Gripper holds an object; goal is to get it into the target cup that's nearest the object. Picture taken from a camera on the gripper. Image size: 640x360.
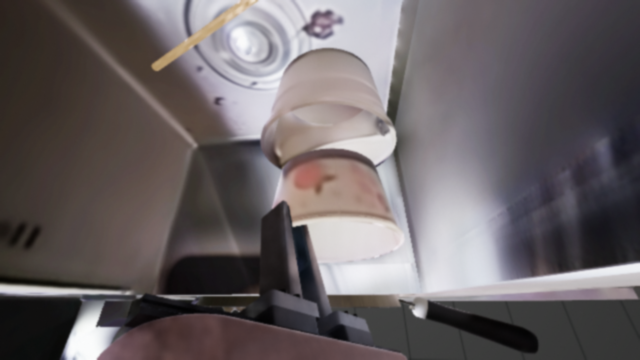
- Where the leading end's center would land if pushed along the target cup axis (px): [328, 154]
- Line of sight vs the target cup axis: 56 degrees
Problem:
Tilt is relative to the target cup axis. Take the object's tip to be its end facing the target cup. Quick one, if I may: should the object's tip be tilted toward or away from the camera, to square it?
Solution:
Toward
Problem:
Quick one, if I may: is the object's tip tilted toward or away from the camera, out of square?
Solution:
Away
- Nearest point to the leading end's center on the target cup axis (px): [328, 174]
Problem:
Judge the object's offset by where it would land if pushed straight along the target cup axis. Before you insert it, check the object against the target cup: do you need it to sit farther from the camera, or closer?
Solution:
Closer
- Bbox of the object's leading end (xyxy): [280, 148, 376, 200]
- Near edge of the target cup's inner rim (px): [326, 103]
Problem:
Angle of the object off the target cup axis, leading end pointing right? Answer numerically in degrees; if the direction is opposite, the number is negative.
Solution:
-1
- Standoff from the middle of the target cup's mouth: 28 mm
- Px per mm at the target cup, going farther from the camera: 0.6
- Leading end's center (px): [328, 178]
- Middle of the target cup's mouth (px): [327, 149]
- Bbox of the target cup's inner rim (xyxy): [264, 103, 392, 178]
